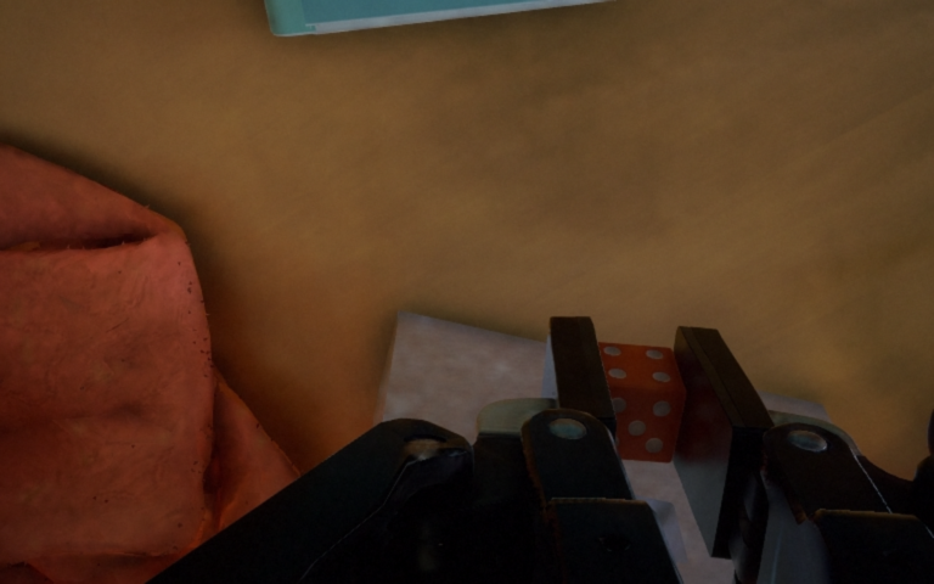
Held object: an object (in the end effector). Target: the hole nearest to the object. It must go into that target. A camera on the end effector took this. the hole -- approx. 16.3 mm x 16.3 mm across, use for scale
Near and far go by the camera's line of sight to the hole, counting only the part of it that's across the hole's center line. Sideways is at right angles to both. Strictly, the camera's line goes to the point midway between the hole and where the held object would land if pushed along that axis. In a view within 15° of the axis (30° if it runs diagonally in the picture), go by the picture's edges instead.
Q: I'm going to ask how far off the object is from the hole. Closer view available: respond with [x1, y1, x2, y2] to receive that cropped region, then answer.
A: [460, 244, 800, 584]
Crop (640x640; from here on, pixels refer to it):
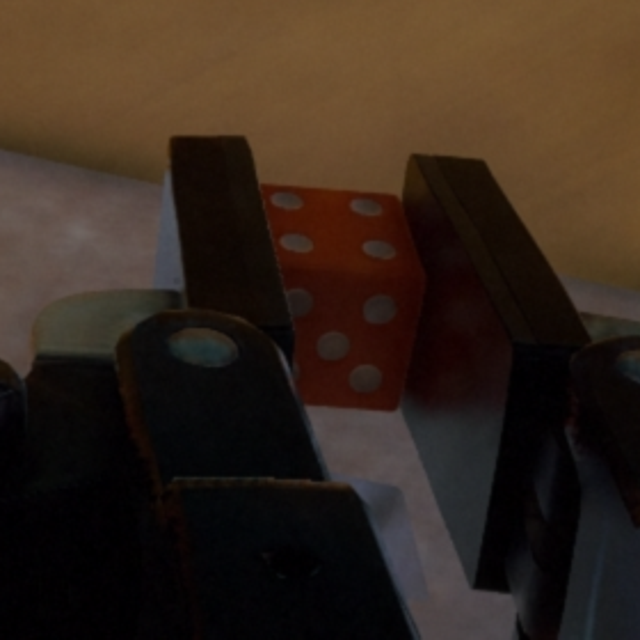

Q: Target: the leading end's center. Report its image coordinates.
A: (307, 362)

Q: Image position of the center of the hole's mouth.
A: (335, 527)

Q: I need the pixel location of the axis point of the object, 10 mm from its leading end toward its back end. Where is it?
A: (324, 270)

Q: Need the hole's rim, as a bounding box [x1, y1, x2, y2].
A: [247, 455, 431, 603]

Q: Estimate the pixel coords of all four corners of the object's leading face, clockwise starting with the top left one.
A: (221, 311), (373, 323), (399, 416), (236, 404)

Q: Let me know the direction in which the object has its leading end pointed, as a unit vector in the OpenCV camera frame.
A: [-0.08, 0.89, 0.45]

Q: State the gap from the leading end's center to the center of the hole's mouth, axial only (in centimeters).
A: 1.67 cm

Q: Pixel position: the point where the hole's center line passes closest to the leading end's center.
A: (394, 391)

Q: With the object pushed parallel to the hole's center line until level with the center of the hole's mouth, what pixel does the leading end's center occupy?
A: (253, 498)

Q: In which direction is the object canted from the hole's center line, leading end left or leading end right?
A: right

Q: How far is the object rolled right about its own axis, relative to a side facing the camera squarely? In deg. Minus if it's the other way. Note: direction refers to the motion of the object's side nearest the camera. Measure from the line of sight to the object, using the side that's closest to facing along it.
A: 13
